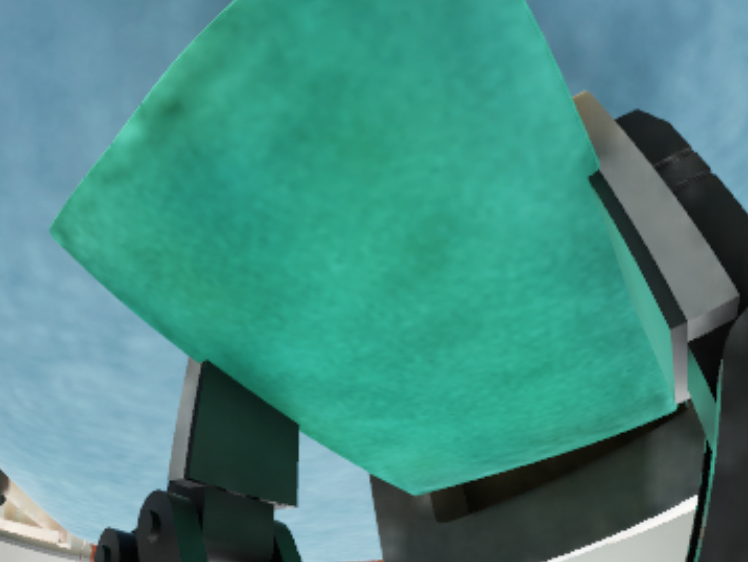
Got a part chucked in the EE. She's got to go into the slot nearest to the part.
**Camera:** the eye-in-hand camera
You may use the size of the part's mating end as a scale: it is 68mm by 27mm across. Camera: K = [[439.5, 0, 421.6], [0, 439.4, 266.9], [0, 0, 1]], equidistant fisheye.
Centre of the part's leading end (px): [529, 417]
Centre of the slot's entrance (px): [536, 425]
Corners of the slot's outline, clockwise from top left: [415, 428], [632, 306], [690, 408], [436, 526]
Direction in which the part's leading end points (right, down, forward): [0.53, 0.63, 0.56]
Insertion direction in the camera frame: [0.60, 0.49, 0.64]
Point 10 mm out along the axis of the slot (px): [519, 416]
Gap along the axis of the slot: 6 mm
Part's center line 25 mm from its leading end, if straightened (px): [478, 389]
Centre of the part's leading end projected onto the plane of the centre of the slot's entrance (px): [539, 422]
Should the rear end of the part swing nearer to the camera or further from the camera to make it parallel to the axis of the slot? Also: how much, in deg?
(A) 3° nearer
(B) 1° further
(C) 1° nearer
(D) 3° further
A
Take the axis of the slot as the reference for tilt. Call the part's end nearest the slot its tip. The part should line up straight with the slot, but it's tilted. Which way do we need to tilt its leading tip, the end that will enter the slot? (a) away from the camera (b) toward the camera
a
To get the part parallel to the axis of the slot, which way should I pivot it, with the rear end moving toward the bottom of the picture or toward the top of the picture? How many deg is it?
10° down
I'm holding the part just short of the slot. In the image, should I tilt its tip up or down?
Up
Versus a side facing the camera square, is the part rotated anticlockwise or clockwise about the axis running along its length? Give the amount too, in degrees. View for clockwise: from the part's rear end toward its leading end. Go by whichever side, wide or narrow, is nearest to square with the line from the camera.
27° clockwise
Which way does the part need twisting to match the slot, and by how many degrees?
Counterclockwise, 6°
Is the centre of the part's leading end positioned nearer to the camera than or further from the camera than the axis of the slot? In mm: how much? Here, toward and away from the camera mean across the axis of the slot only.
1 mm nearer
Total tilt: 10°
